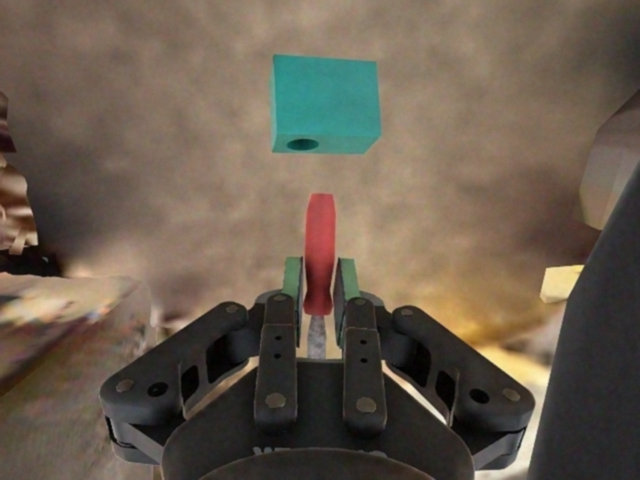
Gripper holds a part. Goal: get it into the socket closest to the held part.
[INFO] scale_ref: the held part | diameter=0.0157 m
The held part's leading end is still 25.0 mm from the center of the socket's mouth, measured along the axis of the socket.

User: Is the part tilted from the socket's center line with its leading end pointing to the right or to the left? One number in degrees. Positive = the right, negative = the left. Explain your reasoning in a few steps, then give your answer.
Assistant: Leading end at (321, 194)
50 mm back along its center line: (318, 290)
If it were straight, that would be at (326, 290)
The difference has a component of 8.0 px to the left
At about 1.94 px/mm, that's 8.0 / 1.94 = 4.1 mm
Its tail end leans asin(4.1 / 50) = 5° that way, so its leading end points to the right
Answer: 5
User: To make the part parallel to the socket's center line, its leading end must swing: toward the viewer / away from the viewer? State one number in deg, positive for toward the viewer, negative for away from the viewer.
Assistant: -7
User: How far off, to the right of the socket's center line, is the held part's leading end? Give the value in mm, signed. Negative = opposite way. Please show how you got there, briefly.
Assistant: Leading end at (321, 194), socket at (302, 144)
Gap along the axis ≈ 25.0 mm
Pushed straight in, it lands at (319, 148)
Its miss has a component of 16.3 px to the right
Scale that way ≈ 1.92 px/mm
Offset = 16.3 / 1.92 = 8.5 mm
Answer: 8.5
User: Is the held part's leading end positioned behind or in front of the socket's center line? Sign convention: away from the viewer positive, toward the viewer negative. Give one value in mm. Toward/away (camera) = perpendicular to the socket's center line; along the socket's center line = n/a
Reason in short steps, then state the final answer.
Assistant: Leading end at (321, 194), socket at (302, 144)
Gap along the axis ≈ 25.0 mm
Pushed straight in, it lands at (319, 148)
Its miss has a component of 4.2 px away from the viewer
Scale that way ≈ 0.67 px/mm
Offset = 4.2 / 0.67 = 6.3 mm
Answer: 6.3
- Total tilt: 9°
